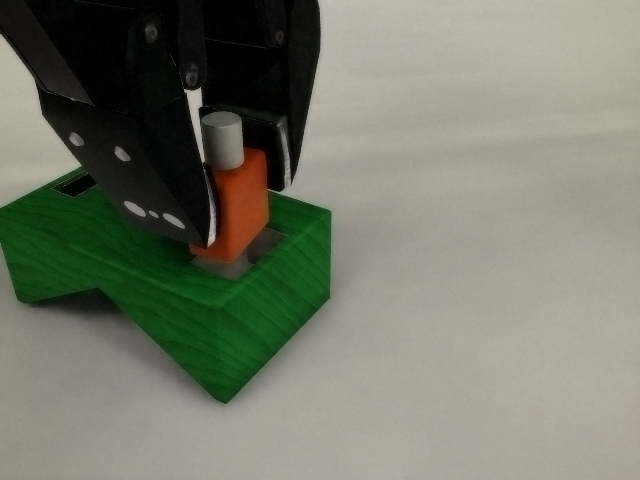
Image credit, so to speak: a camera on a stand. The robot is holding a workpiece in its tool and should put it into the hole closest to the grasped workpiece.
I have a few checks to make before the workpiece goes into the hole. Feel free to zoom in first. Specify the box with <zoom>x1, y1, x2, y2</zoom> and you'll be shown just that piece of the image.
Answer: <zoom>40, 50, 340, 350</zoom>
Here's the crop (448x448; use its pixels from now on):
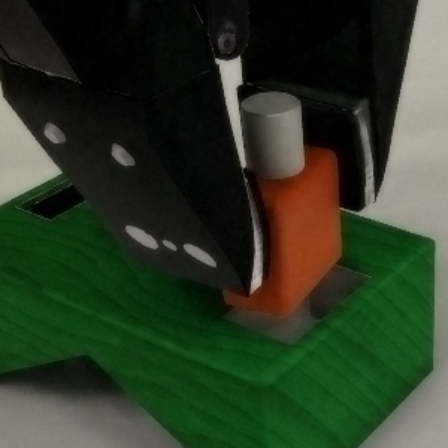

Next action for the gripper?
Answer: Roll the workpiece 10° clockwise, as seen from its back end. Move the workpiece 2.4 mm to the right and 2.5 mm further from the camera. Then slide it straight in.

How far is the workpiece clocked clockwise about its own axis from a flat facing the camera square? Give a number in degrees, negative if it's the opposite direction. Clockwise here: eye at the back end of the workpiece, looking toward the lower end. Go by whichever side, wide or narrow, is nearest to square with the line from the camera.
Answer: +30

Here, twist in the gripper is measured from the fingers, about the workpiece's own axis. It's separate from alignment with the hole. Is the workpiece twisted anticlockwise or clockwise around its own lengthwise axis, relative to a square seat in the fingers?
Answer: Anticlockwise

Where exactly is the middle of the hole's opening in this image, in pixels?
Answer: [298, 293]

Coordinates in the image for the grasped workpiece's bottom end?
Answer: [285, 283]

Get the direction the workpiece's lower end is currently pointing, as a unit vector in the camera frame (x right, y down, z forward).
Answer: [0.00, 0.84, 0.55]

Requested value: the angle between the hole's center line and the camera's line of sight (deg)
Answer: 56°

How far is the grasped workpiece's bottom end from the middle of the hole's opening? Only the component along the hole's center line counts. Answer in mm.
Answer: 4.1 mm

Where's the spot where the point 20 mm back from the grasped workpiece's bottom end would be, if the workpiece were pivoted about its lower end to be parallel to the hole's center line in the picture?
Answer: [277, 188]

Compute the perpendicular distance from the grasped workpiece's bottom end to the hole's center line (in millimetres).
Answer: 3.5 mm
